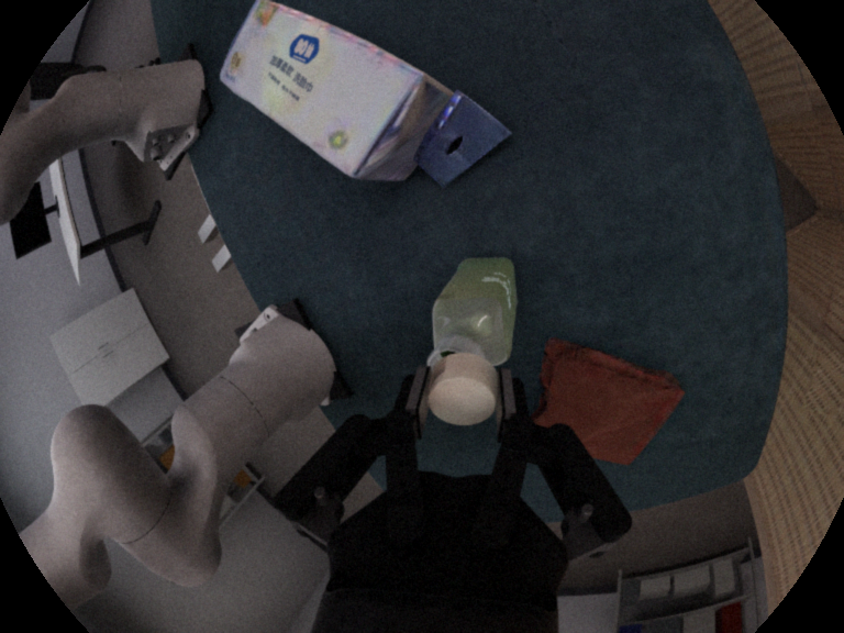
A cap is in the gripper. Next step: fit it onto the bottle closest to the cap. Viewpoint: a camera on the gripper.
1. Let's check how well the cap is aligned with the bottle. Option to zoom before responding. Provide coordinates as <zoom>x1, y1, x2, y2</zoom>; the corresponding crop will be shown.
<zoom>380, 290, 510, 420</zoom>
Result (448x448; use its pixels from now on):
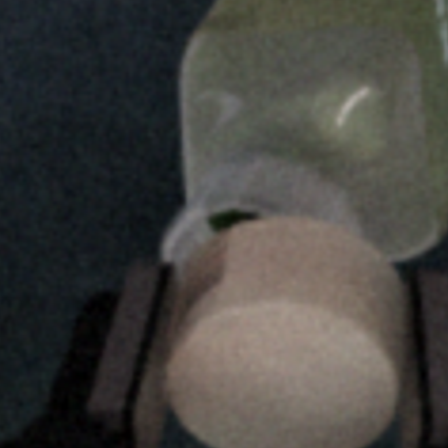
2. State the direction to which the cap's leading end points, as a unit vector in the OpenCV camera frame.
[0.17, -0.51, 0.84]
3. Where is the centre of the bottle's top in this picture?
(250, 283)
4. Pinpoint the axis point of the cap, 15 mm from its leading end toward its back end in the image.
(283, 371)
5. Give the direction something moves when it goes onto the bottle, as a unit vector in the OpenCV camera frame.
[0.36, -0.44, 0.82]
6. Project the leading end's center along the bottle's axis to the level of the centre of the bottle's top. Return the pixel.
(296, 293)
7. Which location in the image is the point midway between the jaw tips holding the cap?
(287, 330)
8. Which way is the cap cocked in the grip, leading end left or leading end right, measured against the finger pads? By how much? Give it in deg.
1.7° right
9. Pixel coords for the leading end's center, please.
(290, 307)
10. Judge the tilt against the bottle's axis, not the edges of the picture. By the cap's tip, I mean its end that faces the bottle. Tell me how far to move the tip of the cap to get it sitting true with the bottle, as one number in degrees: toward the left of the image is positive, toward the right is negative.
-11.5°
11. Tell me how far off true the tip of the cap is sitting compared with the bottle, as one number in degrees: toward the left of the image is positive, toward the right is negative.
11.5°
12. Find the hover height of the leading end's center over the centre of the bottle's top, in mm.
3.9
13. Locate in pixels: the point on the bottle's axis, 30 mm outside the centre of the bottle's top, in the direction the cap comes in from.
(194, 398)
